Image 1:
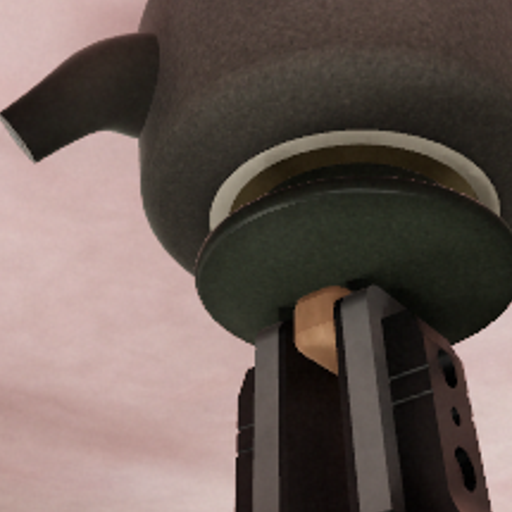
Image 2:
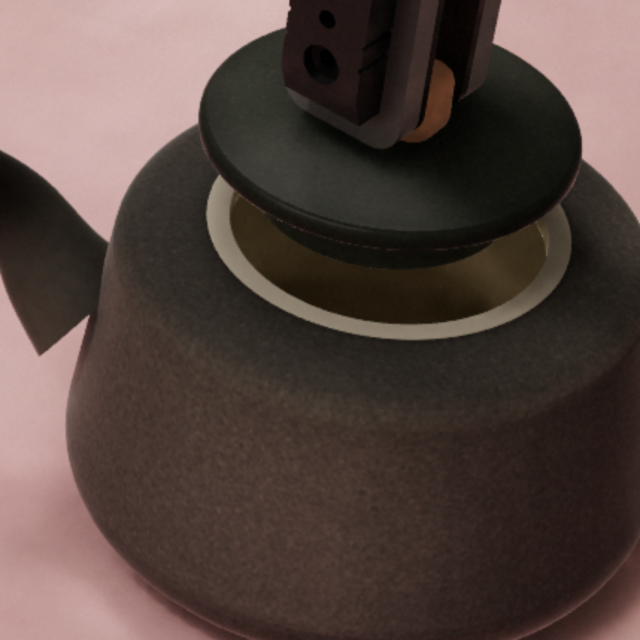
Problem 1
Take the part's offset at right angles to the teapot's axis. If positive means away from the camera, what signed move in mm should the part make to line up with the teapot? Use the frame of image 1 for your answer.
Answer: +4 mm

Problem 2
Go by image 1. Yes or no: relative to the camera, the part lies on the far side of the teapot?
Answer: No

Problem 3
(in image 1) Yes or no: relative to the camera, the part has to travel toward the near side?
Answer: No
